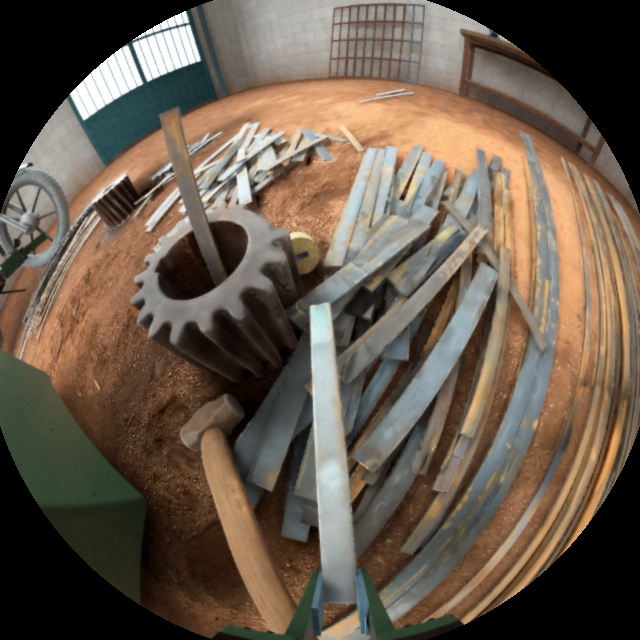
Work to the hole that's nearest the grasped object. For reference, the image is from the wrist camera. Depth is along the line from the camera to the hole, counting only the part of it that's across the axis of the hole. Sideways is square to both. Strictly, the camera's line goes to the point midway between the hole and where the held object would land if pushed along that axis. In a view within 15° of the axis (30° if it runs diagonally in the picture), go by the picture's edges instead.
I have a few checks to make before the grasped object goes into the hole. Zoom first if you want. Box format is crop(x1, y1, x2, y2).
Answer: crop(220, 220, 380, 380)
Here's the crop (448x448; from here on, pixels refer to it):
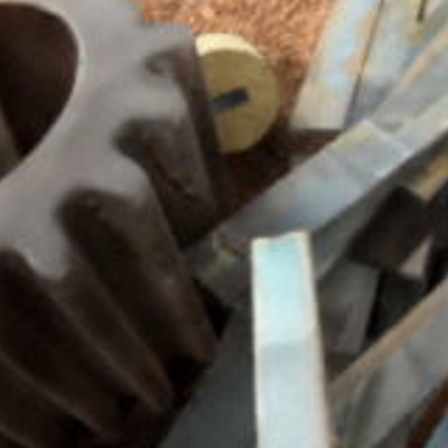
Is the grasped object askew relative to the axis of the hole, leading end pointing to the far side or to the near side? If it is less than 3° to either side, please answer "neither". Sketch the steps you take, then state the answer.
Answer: Leading end at x=280, y=240
50 mm back along its center line: x=289, y=361
If it were straight, that would be at x=319, y=332
The difference has a component of 18.4 px to the far side
At about 2.55 px/mm, that's 18.4 / 2.55 = 7.2 mm
Its tail end leans asin(7.2 / 50) = 8° that way, so its leading end points to the near side
Final answer: Near side
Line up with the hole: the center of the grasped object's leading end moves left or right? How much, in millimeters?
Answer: Right, 2.2 mm
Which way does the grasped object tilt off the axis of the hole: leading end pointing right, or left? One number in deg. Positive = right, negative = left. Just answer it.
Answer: 13
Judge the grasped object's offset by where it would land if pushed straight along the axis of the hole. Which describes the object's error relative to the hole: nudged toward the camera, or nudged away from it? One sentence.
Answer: It's nudged away from the camera.
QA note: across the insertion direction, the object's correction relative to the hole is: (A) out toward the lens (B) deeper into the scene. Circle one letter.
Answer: A
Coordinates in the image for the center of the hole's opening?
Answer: x=225, y=102
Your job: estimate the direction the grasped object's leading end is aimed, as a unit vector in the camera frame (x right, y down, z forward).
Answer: [-0.05, -0.74, 0.67]
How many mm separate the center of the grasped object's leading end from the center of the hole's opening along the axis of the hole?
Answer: Hard to tell from this far: probably 107 to 142 mm. A closer look would settle it.
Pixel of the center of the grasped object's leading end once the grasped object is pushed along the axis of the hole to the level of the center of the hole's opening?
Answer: x=225, y=112
